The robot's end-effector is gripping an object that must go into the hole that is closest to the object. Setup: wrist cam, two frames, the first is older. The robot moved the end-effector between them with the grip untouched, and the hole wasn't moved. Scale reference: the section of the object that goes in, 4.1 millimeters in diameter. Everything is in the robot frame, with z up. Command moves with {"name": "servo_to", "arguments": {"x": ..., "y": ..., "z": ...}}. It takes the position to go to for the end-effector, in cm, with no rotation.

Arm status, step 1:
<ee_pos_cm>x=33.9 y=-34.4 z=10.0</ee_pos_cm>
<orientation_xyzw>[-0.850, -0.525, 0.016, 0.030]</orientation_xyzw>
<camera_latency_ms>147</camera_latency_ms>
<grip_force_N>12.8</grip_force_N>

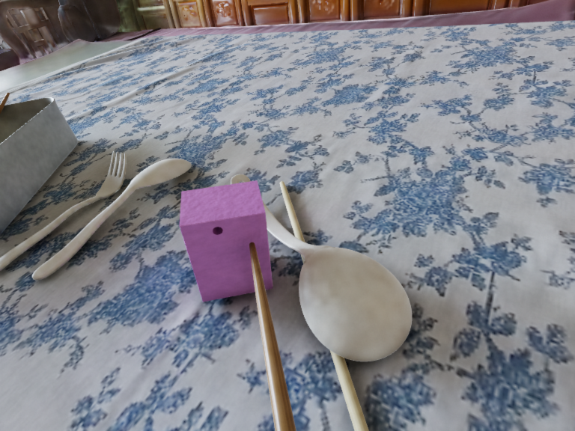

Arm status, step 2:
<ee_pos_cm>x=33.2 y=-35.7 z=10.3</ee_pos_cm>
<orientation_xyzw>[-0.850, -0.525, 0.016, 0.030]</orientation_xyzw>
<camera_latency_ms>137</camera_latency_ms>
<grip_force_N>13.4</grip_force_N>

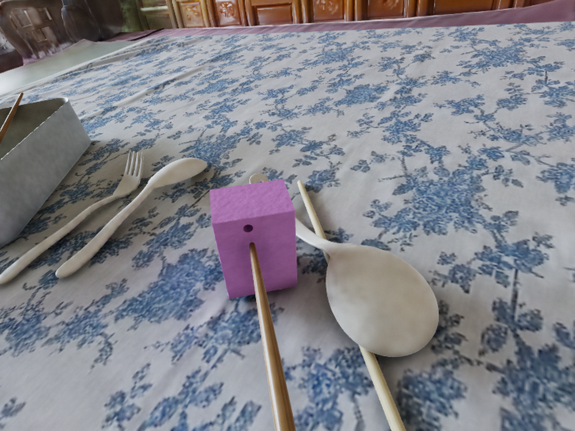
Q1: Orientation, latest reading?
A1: [-0.850, -0.525, 0.016, 0.030]

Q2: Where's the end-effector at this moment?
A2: x=33.2 y=-35.7 z=10.3
